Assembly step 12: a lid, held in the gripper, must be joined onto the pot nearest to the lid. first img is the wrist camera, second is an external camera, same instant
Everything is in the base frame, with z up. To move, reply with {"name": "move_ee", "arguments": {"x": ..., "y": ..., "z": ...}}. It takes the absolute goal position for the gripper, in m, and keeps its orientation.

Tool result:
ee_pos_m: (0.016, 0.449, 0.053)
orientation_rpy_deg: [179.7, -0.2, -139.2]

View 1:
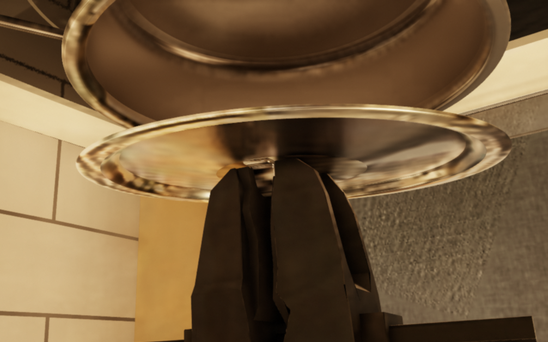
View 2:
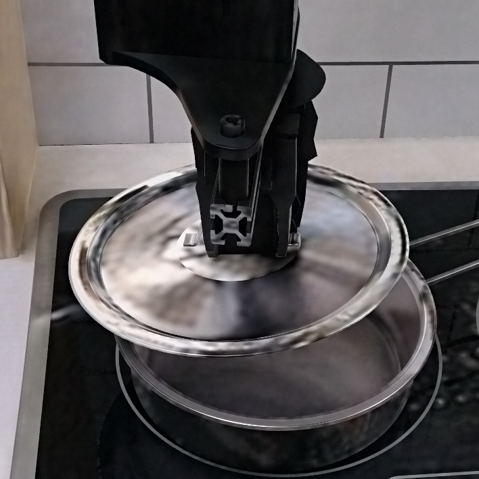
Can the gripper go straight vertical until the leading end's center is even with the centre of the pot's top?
{"name": "move_ee", "arguments": {"x": 0.016, "y": 0.449, "z": 0.038}}
